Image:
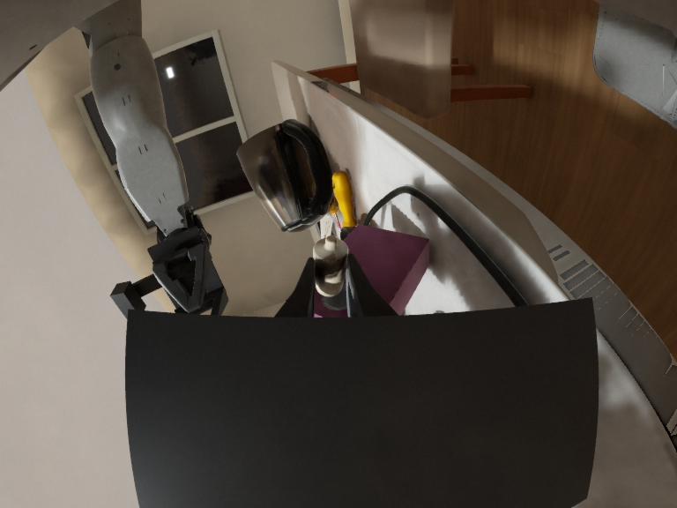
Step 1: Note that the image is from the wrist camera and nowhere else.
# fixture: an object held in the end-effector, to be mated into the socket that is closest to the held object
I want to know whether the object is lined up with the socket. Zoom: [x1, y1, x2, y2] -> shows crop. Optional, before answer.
[260, 200, 390, 330]
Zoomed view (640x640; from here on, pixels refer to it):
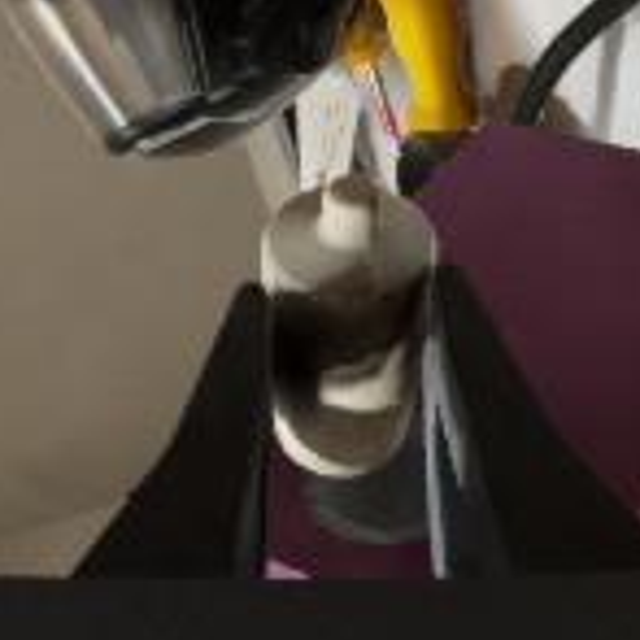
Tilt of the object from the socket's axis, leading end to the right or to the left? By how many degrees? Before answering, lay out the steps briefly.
Leading end at (340,428)
30 mm back along its center line: (349,252)
If it were straight, that would be at (288,229)
The difference has a component of 53.7 px to the right
At about 9.34 px/mm, that's 53.7 / 9.34 = 5.7 mm
Its tail end leans asin(5.7 / 30) = 11° that way, so its leading end points to the left
=> 11° left
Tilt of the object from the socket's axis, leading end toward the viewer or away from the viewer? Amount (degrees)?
10° away
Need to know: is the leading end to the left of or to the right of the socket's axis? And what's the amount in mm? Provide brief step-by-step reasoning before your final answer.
Leading end at (340,428), socket at (395,472)
Gap along the axis ≈ 8.9 mm
Pushed straight in, it lands at (354,478)
Its miss has a component of 41.9 px to the left
Scale that way ≈ 8.01 px/mm
Offset = 41.9 / 8.01 = 5.2 mm
=> 5.2 mm left
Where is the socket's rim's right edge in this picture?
(470,453)
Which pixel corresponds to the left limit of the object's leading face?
(275,436)
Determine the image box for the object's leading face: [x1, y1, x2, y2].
[275, 378, 405, 481]
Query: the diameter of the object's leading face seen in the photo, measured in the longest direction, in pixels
131
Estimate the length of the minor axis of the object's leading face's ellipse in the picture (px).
102
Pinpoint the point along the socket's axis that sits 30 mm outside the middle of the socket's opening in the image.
(351,285)
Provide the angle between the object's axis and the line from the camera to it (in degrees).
38
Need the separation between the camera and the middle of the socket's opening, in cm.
18.1 cm
